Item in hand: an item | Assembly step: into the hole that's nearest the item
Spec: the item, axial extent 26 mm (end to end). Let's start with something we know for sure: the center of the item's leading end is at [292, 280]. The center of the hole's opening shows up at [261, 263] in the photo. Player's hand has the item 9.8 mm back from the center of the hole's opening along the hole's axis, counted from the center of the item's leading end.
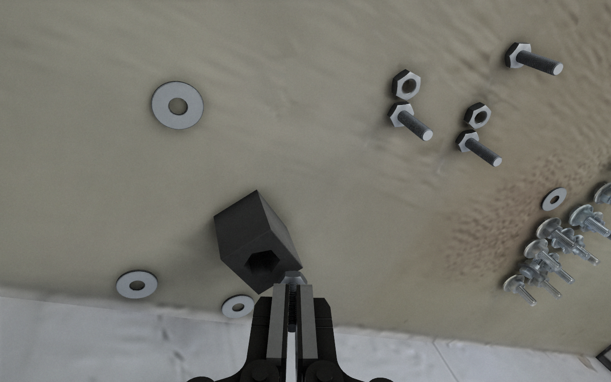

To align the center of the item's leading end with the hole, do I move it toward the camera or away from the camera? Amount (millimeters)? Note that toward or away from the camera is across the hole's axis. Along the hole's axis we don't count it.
Toward, 7 mm
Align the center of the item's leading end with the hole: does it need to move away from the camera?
No
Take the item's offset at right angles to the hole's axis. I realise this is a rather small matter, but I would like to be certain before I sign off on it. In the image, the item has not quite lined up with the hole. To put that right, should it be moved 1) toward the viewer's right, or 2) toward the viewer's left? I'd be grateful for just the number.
2
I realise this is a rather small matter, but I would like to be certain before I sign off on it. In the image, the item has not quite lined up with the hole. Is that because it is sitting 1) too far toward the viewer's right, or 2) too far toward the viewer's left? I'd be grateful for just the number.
1
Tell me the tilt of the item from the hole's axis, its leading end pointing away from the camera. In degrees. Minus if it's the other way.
7
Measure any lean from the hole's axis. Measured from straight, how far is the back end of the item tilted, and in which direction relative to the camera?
7°, toward the camera
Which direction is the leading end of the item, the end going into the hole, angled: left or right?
right
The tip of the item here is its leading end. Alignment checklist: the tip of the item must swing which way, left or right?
left
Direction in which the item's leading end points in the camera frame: [-0.02, -0.51, 0.86]
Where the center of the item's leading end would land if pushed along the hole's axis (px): [287, 265]
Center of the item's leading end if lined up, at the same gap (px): [266, 279]
